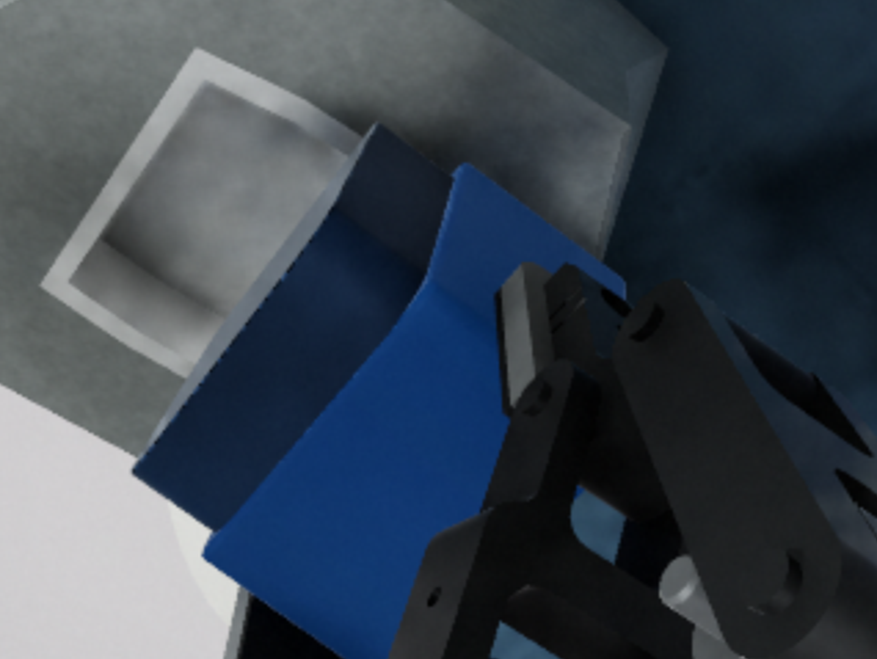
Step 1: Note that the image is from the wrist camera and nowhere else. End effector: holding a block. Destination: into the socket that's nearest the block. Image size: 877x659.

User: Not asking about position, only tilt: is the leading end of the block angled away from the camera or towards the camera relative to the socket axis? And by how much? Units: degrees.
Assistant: away, 14 deg
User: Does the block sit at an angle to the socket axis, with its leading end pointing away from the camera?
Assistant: yes
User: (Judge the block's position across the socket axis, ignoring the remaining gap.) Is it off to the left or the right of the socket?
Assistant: right
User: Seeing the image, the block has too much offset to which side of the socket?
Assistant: The right
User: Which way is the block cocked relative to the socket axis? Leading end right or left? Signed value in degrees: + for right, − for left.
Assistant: 6
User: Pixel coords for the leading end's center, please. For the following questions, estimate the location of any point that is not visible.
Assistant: [408, 310]
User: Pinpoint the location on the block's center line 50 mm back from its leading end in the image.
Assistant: [370, 434]
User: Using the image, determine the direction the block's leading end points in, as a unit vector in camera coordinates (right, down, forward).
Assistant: [0.21, -0.40, 0.89]
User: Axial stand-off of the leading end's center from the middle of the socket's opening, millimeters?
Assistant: 12.0 mm
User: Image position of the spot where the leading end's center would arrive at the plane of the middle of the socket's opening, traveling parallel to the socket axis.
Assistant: [412, 274]
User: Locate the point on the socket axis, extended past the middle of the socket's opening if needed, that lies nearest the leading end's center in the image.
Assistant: [240, 294]
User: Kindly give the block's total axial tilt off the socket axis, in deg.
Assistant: 15 deg
